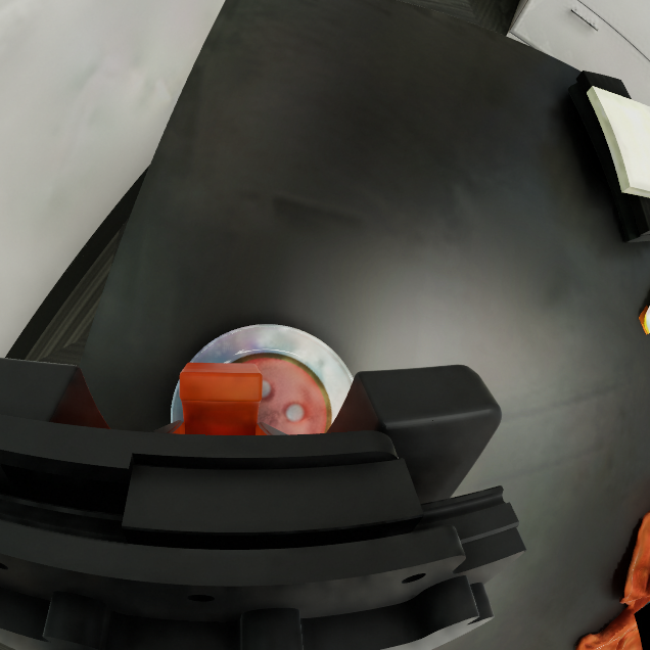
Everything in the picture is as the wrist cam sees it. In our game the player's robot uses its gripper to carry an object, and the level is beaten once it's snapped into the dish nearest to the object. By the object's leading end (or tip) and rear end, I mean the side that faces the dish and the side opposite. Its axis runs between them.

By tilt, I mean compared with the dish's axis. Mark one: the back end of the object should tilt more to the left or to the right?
left

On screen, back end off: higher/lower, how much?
Lower, 9°

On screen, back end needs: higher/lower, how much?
Higher, 9°

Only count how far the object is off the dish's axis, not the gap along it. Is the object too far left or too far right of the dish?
left

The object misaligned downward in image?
Yes

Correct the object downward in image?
No

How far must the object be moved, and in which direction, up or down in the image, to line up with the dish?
4 mm up
